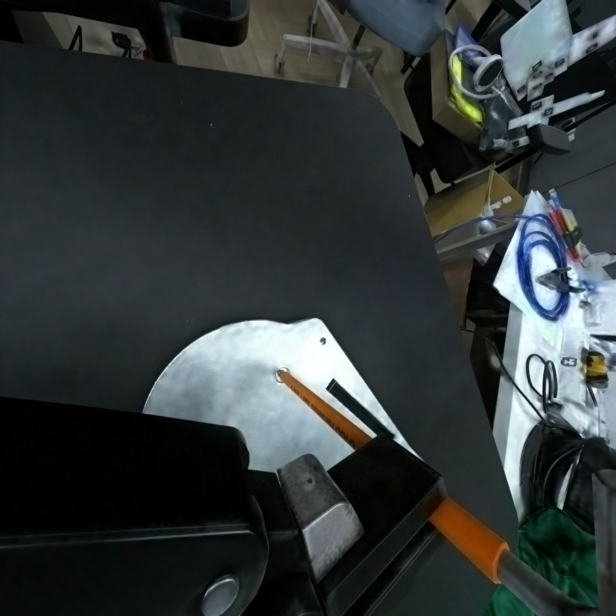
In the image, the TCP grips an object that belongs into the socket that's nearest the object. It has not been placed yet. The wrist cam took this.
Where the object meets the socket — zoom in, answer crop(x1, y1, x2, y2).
crop(240, 320, 340, 420)
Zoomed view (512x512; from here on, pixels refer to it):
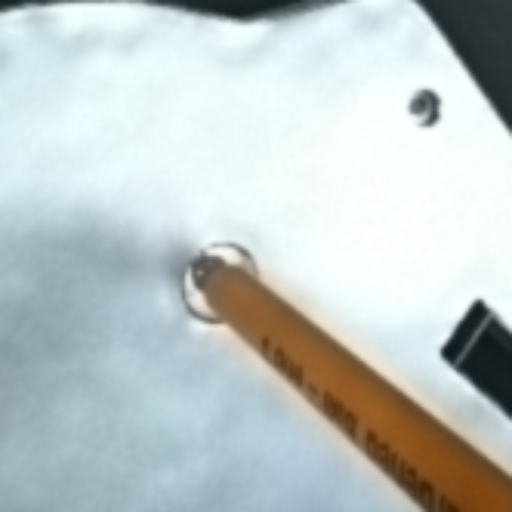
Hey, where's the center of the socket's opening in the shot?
(220, 283)
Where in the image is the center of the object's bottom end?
(202, 267)
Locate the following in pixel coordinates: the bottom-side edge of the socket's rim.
(220, 320)
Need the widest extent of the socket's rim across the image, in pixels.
77
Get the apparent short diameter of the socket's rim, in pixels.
68
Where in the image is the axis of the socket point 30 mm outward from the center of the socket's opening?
(277, 331)
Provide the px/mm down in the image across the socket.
6.2
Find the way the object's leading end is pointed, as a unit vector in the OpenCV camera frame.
[-0.46, 0.00, 0.89]
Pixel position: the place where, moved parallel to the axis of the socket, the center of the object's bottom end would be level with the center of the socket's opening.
(201, 267)
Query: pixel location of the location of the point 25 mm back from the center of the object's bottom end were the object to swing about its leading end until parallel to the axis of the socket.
(246, 304)
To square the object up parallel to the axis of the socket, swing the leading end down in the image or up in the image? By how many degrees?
5 degrees down
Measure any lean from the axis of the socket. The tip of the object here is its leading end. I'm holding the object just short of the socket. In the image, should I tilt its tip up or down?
Down
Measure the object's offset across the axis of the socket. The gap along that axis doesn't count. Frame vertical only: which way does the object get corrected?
Toward the bottom
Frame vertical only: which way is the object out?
Toward the top
